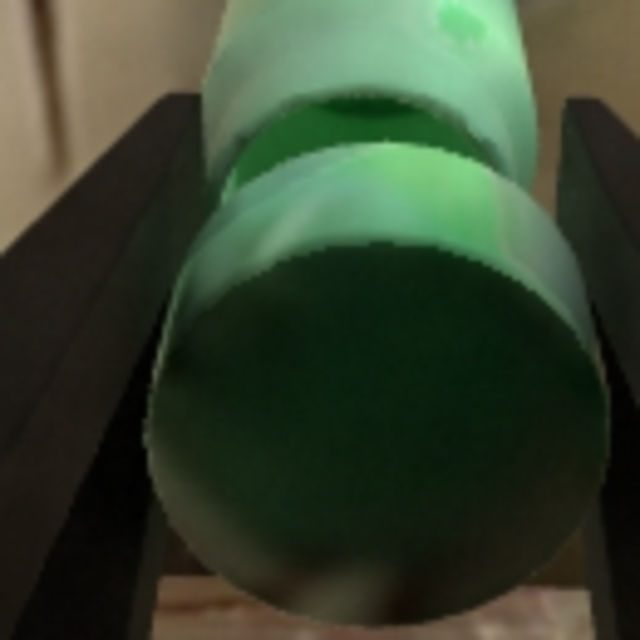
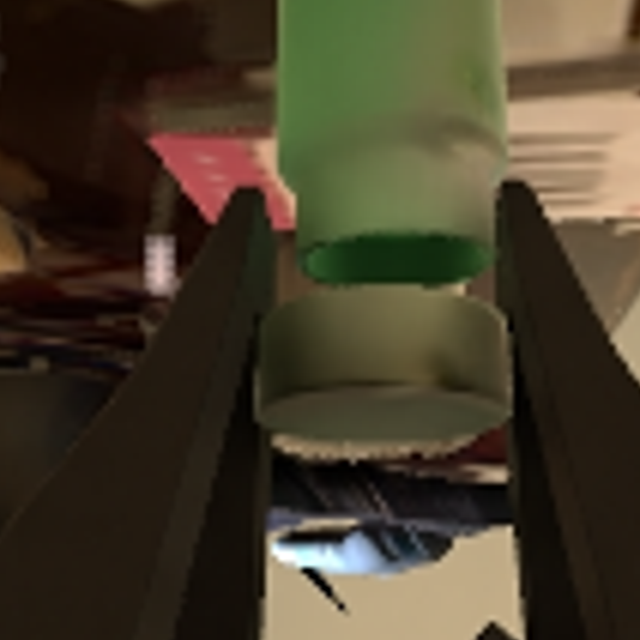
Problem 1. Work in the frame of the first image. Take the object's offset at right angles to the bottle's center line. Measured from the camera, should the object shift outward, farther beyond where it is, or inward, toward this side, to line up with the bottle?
Inward
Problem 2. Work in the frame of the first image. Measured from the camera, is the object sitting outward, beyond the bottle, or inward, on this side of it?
Outward
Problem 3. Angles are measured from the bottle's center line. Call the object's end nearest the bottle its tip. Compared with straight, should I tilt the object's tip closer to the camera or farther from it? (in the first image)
Farther from the camera.
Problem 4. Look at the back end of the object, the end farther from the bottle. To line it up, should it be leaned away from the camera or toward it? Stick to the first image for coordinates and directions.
Toward it
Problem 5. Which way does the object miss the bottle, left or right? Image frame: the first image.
right
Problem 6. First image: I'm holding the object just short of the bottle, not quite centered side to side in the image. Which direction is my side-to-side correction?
Leftward.
